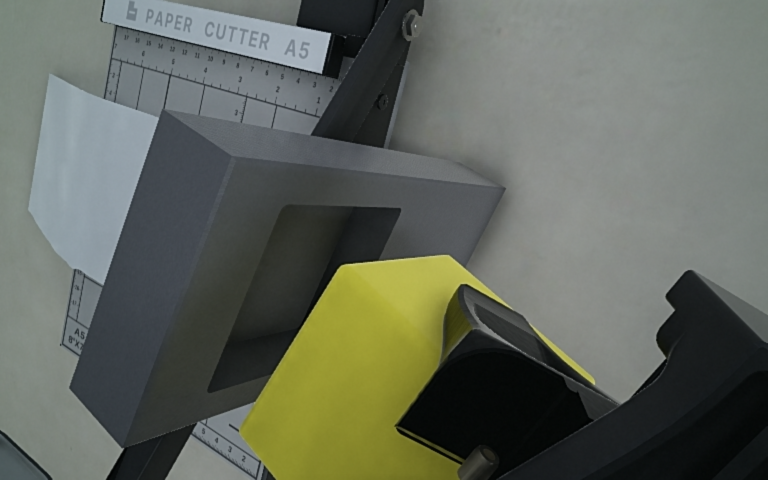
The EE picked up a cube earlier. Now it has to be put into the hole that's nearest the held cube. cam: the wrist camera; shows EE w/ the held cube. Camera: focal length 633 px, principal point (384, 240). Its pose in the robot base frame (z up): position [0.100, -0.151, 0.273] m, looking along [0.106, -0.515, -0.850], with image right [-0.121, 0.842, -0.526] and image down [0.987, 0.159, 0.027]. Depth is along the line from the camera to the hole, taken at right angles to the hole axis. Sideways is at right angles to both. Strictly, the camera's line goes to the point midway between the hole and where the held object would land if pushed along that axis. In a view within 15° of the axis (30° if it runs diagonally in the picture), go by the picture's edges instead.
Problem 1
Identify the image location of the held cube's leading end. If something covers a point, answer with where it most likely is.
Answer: (349, 334)
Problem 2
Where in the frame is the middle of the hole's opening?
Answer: (312, 293)
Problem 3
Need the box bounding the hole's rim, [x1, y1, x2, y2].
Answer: [204, 204, 403, 394]
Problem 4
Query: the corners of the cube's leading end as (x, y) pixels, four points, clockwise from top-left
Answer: (339, 261), (447, 252), (356, 384), (233, 431)
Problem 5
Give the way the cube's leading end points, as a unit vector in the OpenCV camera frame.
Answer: [-0.69, -0.61, 0.40]
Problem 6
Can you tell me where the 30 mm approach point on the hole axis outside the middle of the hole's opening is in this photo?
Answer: (383, 347)
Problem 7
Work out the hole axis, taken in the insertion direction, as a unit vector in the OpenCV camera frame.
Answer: [-0.75, -0.49, 0.45]
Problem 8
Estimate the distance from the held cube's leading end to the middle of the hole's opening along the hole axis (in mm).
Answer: 18.1
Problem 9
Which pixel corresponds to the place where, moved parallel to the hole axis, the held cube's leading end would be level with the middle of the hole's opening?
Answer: (307, 302)
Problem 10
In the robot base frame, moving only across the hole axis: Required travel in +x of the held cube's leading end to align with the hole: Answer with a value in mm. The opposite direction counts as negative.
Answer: -3.2
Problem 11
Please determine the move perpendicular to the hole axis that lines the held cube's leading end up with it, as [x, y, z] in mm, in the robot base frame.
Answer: [-3.2, 1.2, -0.5]
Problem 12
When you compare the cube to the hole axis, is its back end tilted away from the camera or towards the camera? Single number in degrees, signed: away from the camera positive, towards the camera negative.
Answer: 3.7
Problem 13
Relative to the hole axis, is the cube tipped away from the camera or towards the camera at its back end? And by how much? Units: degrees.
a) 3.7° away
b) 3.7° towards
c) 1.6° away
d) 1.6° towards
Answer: a
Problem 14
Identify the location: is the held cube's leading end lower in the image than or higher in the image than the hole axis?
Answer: Lower
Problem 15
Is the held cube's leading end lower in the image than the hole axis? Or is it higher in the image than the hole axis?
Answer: Lower
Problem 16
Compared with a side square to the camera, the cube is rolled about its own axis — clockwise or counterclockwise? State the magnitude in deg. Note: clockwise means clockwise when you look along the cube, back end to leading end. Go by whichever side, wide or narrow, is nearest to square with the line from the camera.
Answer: 30.2° counterclockwise
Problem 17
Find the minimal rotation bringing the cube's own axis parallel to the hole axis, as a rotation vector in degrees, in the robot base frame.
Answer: [0, 0, 8]
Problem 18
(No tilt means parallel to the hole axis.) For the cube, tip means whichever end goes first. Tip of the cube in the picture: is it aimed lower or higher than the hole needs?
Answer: higher
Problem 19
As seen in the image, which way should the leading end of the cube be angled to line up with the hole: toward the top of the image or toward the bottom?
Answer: bottom
